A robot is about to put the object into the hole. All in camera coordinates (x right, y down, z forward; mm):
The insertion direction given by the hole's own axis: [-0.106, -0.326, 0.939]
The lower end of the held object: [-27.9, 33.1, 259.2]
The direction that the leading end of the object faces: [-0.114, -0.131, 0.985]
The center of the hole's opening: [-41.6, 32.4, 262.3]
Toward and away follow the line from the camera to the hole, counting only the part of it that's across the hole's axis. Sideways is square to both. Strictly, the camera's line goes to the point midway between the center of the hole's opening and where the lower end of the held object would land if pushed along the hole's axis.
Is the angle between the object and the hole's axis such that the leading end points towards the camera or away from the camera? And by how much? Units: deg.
away, 12°
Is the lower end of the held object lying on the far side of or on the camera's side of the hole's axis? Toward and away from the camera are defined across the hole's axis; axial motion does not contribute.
camera's side
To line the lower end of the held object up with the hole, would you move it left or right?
left
